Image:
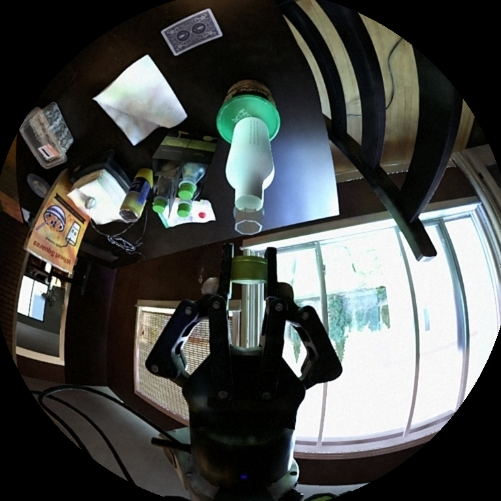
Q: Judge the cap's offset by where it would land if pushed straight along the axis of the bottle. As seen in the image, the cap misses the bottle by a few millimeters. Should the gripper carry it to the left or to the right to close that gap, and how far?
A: To the left, 1 mm
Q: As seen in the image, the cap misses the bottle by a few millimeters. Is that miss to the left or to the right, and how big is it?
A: To the right, 1 mm
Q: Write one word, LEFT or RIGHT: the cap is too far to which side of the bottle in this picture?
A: RIGHT
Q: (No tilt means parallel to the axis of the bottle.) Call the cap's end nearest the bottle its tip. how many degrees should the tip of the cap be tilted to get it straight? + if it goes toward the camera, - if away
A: -8°
